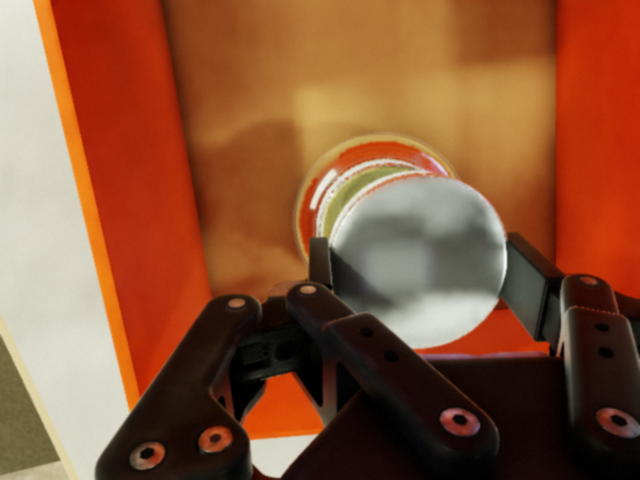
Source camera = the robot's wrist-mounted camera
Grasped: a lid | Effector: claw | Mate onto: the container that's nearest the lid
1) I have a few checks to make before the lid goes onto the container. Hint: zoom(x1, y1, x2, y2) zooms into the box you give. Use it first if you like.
zoom(200, 30, 500, 330)
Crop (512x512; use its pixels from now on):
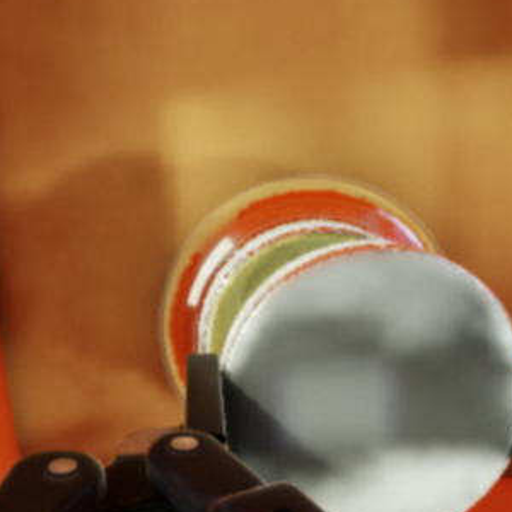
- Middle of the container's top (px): (320, 347)
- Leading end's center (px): (362, 386)
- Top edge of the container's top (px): (324, 226)
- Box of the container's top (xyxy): [202, 228, 440, 459]
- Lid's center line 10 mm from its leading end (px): (371, 396)
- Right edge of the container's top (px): (440, 348)
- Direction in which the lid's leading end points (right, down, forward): [0.01, -0.19, 0.98]

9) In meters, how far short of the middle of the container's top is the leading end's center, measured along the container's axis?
Unclear from nearly end-on: roughly 0.0190 to 0.0390 m. A side view would help.
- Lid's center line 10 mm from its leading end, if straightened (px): (371, 398)
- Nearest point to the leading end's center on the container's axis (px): (332, 367)
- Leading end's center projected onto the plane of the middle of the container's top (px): (346, 364)

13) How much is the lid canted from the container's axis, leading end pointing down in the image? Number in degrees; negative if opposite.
2

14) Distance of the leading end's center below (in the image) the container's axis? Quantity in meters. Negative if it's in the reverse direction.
0.0041

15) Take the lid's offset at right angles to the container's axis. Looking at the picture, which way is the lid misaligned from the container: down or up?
Down

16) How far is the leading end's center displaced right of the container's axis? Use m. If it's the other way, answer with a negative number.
0.0067

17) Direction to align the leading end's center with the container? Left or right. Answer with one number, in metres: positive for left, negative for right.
0.0067
